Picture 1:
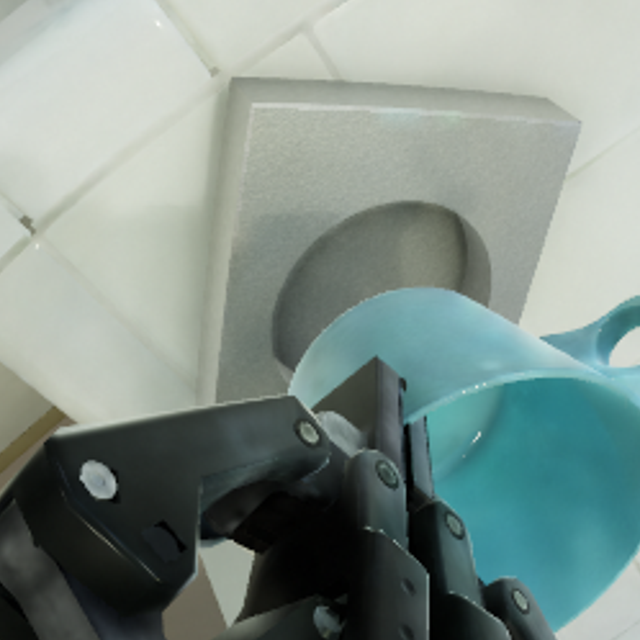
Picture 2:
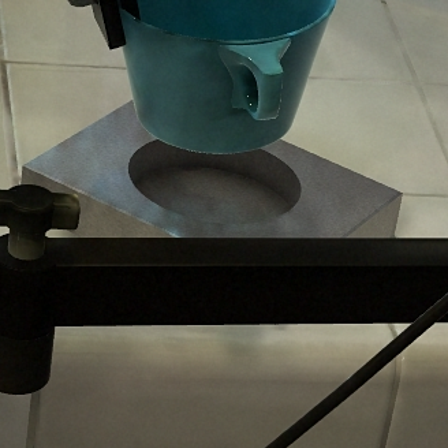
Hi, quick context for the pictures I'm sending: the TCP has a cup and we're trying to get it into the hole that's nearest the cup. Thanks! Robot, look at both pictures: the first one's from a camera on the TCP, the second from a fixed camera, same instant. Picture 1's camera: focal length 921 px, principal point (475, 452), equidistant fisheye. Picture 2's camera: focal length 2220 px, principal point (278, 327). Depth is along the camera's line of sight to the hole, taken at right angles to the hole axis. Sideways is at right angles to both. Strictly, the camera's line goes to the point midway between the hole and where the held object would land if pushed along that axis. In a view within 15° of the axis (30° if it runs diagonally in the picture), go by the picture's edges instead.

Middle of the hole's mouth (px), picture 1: (386, 313)
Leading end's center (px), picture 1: (398, 392)
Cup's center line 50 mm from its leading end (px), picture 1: (472, 502)
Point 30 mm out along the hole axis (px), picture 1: (426, 367)
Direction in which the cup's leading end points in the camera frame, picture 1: [-0.43, -0.59, 0.69]
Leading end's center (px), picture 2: (214, 117)
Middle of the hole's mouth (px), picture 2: (215, 177)
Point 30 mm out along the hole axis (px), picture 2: (223, 120)
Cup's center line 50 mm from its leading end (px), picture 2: (219, 15)
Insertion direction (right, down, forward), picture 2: [-0.14, 0.81, 0.56]
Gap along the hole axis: 37.4 mm
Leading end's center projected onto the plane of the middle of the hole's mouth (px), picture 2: (204, 189)
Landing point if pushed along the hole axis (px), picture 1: (350, 321)
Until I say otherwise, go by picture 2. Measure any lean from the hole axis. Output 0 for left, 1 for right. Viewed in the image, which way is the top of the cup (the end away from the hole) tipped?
0
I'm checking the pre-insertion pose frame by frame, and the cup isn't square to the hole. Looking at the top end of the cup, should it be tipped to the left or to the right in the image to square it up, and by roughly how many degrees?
To the right, about 4.8°
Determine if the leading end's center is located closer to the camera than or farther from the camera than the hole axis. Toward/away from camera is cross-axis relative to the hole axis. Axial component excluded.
Closer
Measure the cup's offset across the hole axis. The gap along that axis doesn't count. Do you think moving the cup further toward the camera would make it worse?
Yes
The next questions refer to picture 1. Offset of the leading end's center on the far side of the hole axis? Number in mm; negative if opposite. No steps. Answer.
-6.2
